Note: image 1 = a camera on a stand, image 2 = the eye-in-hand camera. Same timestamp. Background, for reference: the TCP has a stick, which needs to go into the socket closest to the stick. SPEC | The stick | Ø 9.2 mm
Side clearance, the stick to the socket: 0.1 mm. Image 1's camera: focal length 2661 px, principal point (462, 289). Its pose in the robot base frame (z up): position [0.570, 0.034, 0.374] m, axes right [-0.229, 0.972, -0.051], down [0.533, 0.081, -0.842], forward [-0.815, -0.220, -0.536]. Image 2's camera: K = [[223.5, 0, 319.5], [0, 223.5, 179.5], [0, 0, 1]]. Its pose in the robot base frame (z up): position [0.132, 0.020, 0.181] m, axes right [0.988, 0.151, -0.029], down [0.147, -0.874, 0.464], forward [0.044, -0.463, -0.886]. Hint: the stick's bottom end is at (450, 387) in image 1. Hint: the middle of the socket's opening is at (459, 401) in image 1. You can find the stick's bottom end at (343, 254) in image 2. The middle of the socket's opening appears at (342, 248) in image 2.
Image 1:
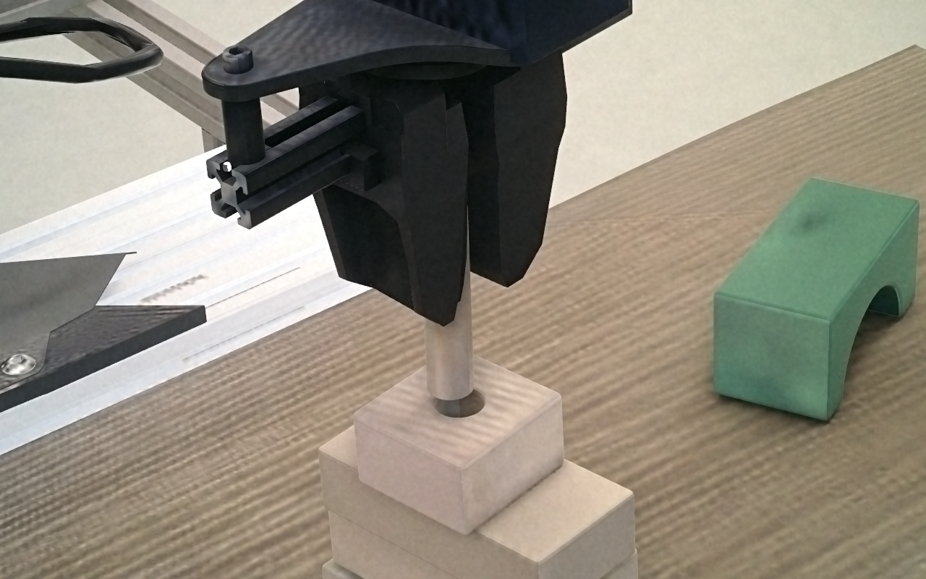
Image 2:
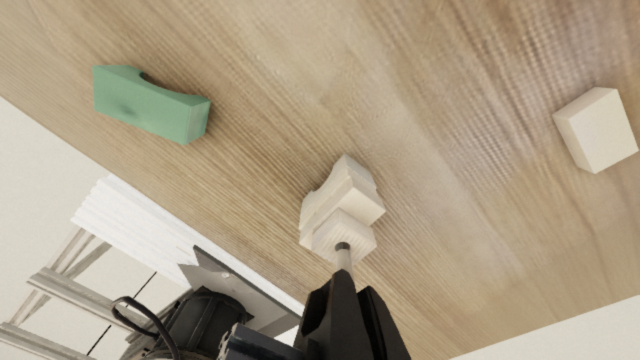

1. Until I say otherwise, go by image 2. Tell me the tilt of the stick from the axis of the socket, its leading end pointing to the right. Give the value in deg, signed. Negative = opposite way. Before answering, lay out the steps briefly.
Leading end at (343, 254)
10 mm back along its center line: (344, 267)
If it were straight, that would be at (344, 267)
The difference has a component of 0.3 px to the right
At about 1.76 px/mm, that's 0.3 / 1.76 = 0.2 mm
Its rear end leans asin(0.2 / 10) = 1° that way, so its leading end points to the left
So: -1
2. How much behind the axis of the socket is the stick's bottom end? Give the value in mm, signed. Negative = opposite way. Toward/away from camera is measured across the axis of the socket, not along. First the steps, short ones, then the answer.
Image 2: leading end at (343, 254), socket at (342, 248)
Image 1: leading end at (450, 387), socket at (459, 401)
Let g be the gap along the axis, d the offset away from image 2's camera, and s the offset to the right in image 2
s ≈ -0.1 mm
In image 2 it looks 3.5 mm out along the axis: 0.7 g + 0.71 d = 3.5
In image 1 it looks -1.6 mm across the axis (right is positive): -1.0 d - 0.01 s = -1.6
Solving: g = 3.4 mm, d = 1.6 mm
So: 1.6
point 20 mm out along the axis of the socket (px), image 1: (454, 315)
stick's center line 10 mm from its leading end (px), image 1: (448, 345)
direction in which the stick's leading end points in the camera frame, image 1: [0.03, 0.83, 0.55]
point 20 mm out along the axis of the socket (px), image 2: (345, 275)
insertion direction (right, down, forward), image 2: [0.03, -0.46, 0.89]
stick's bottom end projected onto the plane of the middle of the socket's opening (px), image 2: (342, 250)
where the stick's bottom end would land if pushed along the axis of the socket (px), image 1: (451, 402)
